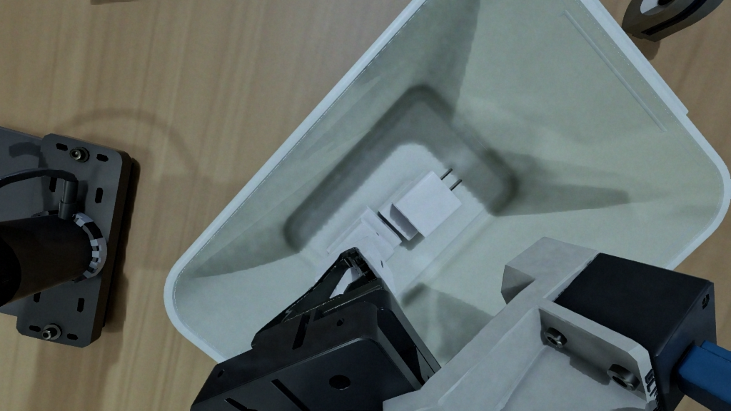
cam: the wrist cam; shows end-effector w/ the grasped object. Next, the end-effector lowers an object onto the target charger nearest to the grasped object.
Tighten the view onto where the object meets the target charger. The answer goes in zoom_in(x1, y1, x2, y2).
zoom_in(290, 170, 430, 310)
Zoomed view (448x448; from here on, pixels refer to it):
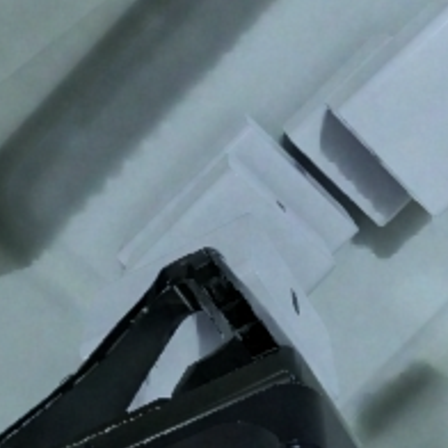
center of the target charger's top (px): (229, 275)
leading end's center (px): (213, 308)
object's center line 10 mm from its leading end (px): (212, 334)
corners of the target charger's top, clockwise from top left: (232, 168), (337, 265), (226, 379), (120, 285)
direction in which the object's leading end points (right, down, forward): [-0.02, -0.35, 0.94]
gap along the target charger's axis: 2.0 cm
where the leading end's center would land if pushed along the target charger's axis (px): (213, 281)
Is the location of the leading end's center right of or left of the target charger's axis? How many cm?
left, 0.4 cm
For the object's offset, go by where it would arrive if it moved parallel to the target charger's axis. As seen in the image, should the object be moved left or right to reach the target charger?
Right
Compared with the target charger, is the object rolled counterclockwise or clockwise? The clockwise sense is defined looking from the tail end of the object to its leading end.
clockwise
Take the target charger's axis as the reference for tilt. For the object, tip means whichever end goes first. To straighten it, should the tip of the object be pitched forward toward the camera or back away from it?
The tip should be pitched back away from the camera.
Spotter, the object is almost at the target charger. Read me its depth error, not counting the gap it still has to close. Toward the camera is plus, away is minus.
-1 mm
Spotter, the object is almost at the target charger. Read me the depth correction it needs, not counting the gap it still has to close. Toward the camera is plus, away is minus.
+1 mm
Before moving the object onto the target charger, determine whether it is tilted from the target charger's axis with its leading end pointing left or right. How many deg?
right, 2°
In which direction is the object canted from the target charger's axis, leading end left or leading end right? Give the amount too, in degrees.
right, 2°
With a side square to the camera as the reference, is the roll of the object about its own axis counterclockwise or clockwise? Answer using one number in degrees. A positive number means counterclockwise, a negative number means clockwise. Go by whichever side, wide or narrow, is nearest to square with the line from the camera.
32
